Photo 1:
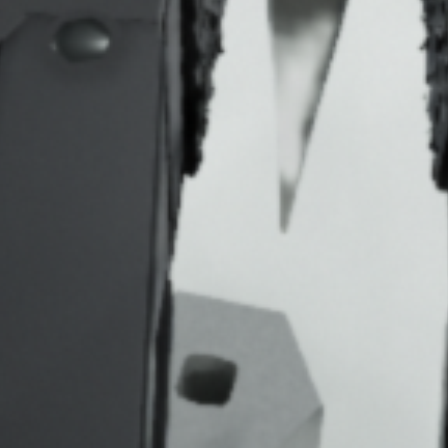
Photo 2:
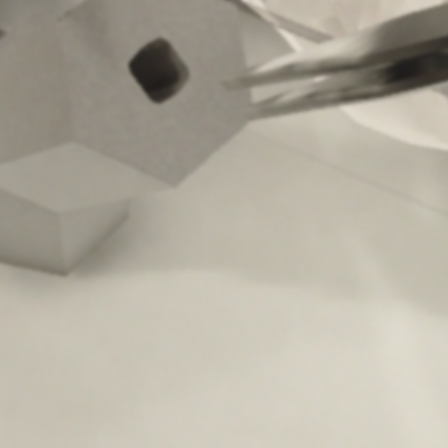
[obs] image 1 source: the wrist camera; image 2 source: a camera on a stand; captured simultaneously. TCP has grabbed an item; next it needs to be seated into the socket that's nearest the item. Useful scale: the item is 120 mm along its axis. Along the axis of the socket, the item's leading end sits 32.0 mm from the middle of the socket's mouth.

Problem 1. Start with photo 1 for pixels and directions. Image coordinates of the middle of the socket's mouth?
(206, 379)
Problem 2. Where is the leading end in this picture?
(287, 215)
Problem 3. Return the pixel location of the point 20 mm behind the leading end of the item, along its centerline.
(298, 101)
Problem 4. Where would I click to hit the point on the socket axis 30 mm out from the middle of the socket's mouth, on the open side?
(211, 234)
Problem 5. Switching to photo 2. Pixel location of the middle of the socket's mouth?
(159, 70)
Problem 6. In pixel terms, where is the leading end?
(236, 98)
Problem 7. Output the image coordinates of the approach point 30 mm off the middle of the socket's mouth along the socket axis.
(259, 32)
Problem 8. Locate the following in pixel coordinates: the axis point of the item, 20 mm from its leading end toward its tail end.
(320, 76)
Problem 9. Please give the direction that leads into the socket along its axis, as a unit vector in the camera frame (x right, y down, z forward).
[-0.44, 0.15, 0.89]
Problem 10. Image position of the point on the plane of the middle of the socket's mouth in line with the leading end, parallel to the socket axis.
(131, 131)
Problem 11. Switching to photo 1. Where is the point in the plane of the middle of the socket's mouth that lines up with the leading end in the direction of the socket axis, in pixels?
(276, 370)
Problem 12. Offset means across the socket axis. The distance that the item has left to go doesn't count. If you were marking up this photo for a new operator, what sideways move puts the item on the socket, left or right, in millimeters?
Left, 10.1 mm
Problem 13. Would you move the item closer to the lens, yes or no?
Yes
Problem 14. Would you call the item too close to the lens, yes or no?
No
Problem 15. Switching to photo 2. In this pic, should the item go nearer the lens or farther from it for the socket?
Farther
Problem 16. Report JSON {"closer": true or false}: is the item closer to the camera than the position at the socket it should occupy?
{"closer": true}
